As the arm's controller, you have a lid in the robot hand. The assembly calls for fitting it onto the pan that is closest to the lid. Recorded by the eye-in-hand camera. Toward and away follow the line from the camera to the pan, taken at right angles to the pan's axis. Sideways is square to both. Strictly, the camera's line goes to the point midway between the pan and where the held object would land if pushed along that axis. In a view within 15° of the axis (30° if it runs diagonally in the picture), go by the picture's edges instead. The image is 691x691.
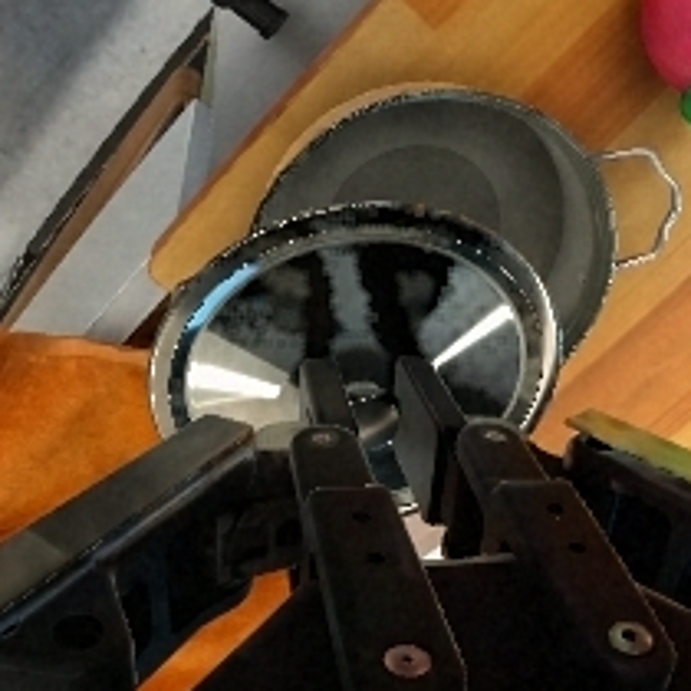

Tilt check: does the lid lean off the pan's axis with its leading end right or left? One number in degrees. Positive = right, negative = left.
+1
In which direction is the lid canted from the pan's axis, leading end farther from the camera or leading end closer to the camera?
Closer
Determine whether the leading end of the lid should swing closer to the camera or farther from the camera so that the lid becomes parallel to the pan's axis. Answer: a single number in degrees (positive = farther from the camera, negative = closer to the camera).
+3
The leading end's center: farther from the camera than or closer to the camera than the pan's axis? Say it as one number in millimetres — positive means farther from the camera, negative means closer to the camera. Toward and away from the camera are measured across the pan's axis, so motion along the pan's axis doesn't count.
+6.9
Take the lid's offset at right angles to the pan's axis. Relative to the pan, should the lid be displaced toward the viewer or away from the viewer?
Toward the viewer
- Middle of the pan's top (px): [438, 280]
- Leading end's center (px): [358, 386]
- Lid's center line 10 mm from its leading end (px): [364, 415]
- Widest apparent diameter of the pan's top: 385 px
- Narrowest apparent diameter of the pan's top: 330 px
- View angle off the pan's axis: 33°
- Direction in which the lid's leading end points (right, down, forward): [-0.01, -0.61, 0.79]
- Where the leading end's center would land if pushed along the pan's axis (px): [347, 335]
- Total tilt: 3°
